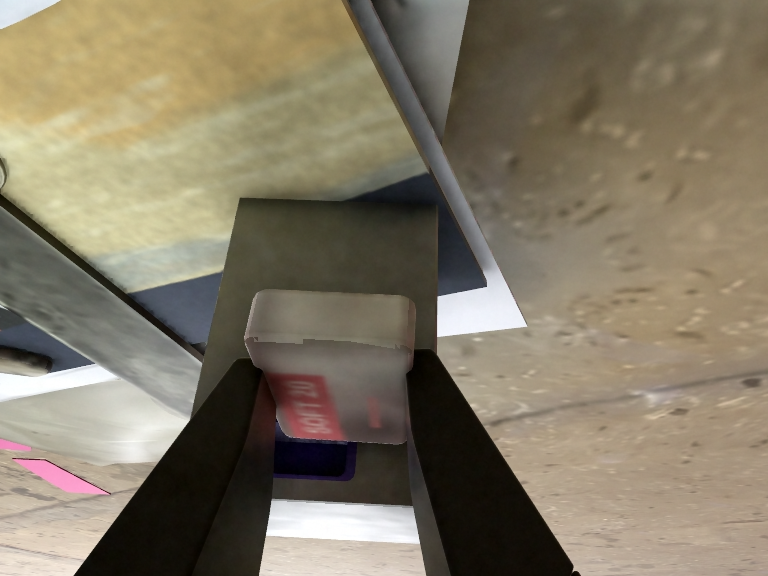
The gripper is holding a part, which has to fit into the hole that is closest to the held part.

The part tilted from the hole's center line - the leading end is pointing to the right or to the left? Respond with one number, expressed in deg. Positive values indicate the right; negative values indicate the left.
0
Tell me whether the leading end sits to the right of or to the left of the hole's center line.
Right
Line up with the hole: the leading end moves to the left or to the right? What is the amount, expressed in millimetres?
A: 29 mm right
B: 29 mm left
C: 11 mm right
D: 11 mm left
D
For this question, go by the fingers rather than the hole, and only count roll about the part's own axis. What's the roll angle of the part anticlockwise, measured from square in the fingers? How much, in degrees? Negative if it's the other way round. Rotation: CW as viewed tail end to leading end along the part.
-7
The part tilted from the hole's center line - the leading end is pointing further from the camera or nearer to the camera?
Nearer
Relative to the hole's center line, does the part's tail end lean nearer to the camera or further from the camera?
Further
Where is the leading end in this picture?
(348, 419)
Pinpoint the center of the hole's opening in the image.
(284, 447)
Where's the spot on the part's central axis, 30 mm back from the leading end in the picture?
(331, 322)
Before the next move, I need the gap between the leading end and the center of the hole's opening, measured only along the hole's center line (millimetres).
7 mm
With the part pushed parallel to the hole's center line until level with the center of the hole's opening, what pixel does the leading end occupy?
(350, 434)
